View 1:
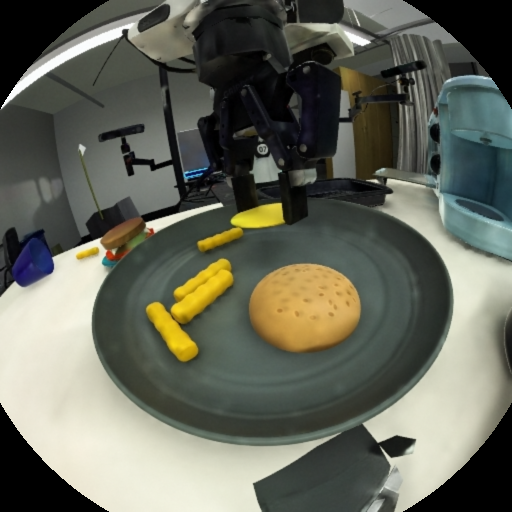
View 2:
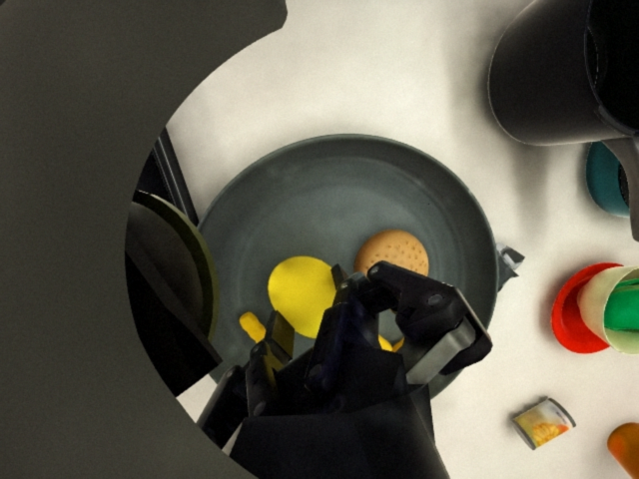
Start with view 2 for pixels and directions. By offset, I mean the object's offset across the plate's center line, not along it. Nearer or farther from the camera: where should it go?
farther
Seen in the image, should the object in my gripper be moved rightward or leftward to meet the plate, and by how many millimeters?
Rightward, 25.4 mm
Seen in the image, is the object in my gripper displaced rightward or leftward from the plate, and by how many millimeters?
Leftward, 25.4 mm
